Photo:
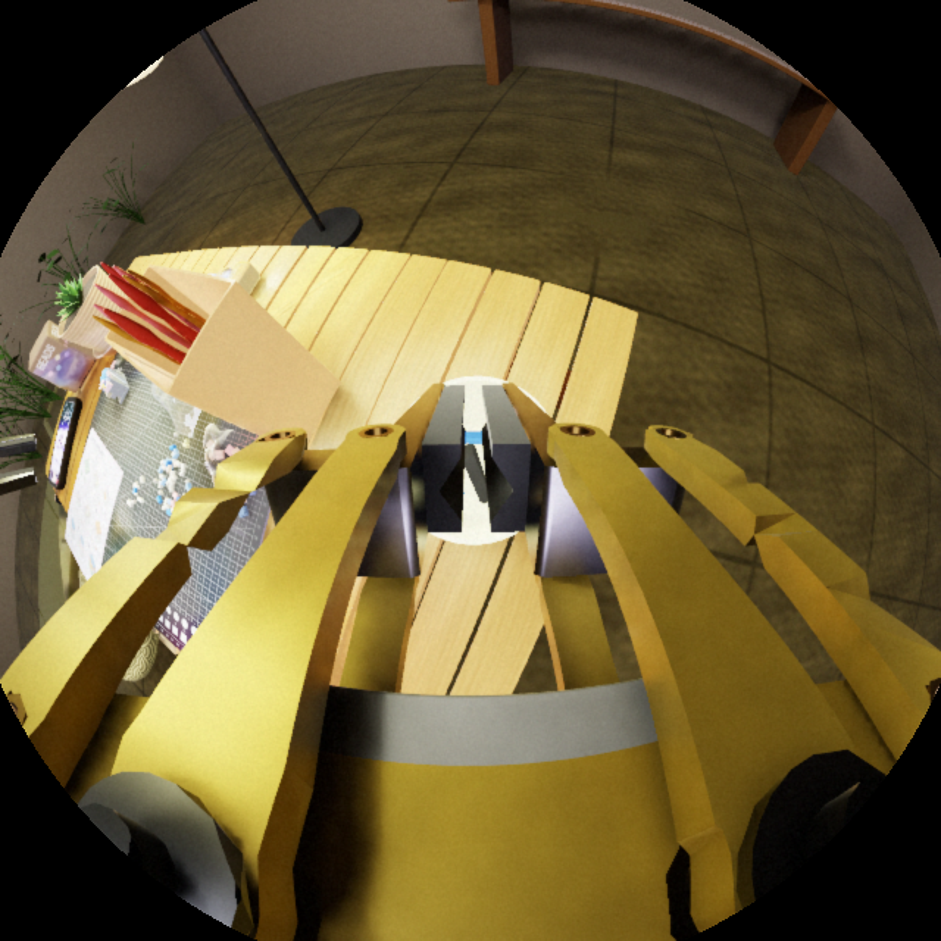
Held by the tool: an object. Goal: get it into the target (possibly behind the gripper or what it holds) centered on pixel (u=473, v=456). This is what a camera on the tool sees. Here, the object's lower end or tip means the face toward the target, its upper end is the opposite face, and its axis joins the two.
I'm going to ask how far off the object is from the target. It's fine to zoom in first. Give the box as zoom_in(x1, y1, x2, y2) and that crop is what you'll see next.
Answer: zoom_in(360, 250, 660, 550)
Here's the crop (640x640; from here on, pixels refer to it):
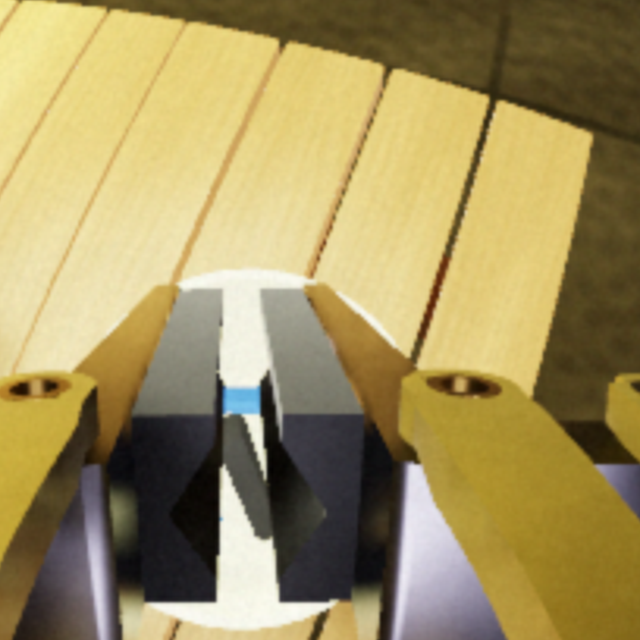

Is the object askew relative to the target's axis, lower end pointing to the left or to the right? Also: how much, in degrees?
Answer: Unclear from this view: probably between 14° left and 23° right. A closer look or another angle would help.

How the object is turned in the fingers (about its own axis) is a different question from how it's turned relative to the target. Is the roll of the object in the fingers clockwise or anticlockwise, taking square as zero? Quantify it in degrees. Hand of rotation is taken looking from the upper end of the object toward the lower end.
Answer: 1° clockwise

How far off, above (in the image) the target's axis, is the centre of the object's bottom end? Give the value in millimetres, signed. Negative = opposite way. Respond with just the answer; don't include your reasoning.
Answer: -5.5

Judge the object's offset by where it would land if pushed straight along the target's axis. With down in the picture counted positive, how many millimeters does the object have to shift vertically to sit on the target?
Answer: -5.5 mm

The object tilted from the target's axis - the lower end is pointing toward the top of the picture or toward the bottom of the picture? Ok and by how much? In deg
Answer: Can't tell exactly from this view: somewhere between 14° up and 22° down. A closer look or another angle would help.

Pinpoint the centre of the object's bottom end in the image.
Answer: (241, 403)

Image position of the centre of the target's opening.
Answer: (241, 440)

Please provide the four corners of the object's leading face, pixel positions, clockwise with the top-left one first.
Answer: (219, 392), (263, 392), (263, 414), (219, 413)

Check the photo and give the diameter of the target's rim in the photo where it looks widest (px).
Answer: 344

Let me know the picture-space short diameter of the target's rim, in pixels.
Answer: 333

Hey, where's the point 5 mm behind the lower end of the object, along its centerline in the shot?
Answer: (241, 395)

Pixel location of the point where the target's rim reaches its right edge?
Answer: (416, 436)

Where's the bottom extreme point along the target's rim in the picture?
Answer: (241, 617)

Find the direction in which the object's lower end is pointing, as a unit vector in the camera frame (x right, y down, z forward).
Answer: [0.01, 0.18, 0.98]

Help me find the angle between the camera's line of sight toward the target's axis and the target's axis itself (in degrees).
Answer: 14

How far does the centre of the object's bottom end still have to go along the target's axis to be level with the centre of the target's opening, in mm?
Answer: Hard to tell from nearly end-on: probably 44 to 65 mm. A look from the side would help.

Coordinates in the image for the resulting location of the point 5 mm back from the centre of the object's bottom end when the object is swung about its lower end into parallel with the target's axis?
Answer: (239, 395)

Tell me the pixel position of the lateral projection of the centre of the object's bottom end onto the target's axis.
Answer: (211, 375)

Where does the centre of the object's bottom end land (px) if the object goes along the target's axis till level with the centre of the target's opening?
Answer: (262, 460)
